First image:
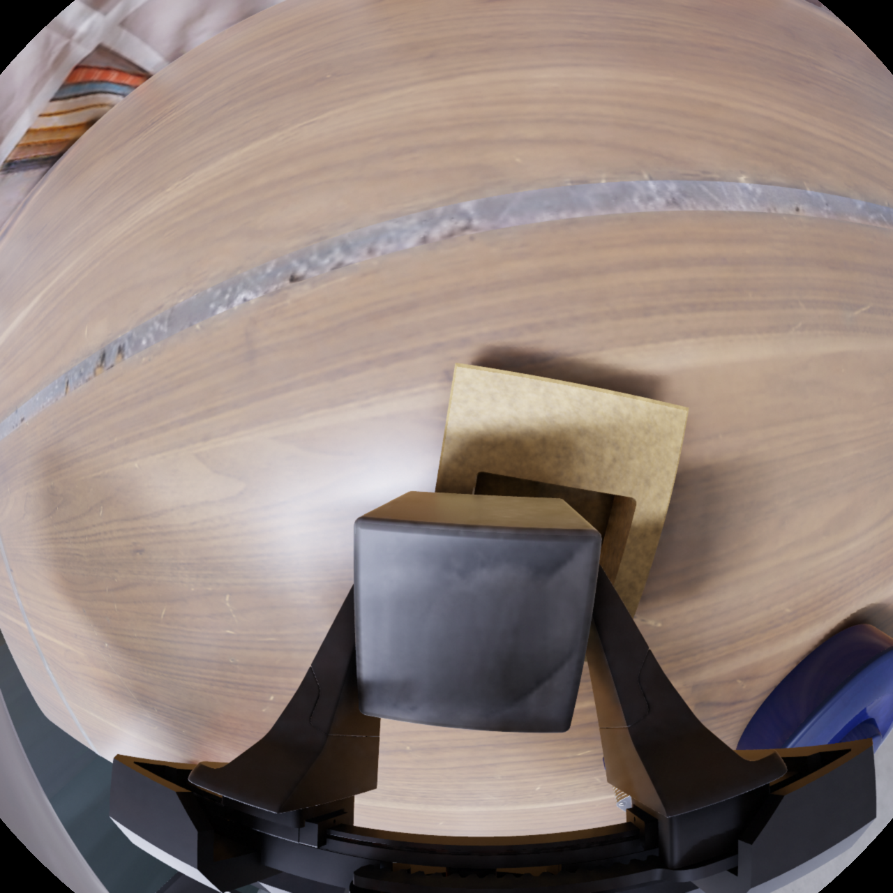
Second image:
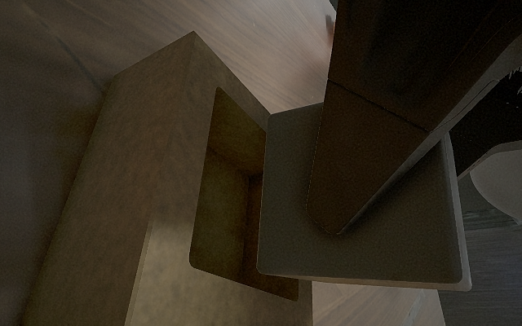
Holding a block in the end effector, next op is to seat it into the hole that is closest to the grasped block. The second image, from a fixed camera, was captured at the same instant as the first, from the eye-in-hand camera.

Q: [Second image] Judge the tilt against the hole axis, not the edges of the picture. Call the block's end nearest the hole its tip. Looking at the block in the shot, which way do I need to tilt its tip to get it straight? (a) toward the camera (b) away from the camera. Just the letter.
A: a
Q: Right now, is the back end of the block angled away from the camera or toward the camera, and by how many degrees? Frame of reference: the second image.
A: Toward the camera, 2.0 degrees
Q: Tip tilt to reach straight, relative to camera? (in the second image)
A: 2.0° toward the camera.
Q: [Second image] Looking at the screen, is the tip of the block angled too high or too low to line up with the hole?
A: Too high
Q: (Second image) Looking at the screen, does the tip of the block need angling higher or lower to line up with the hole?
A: Lower
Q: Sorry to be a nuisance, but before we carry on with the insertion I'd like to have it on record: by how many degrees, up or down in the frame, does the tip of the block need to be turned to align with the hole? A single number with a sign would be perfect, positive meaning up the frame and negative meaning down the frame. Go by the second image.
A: -5.8°
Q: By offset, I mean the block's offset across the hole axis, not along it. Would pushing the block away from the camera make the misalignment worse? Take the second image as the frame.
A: Yes
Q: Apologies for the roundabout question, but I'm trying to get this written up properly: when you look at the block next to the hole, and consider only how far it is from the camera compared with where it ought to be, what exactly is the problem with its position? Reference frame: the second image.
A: It's too far from the camera
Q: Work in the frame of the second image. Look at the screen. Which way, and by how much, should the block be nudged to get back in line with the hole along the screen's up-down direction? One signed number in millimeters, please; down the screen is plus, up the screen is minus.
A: -4.8 mm
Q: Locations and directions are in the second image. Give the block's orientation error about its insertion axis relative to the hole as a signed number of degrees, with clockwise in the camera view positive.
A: -7.6°
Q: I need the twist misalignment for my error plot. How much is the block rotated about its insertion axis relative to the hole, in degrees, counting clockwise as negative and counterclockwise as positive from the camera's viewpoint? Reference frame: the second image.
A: 7.6°
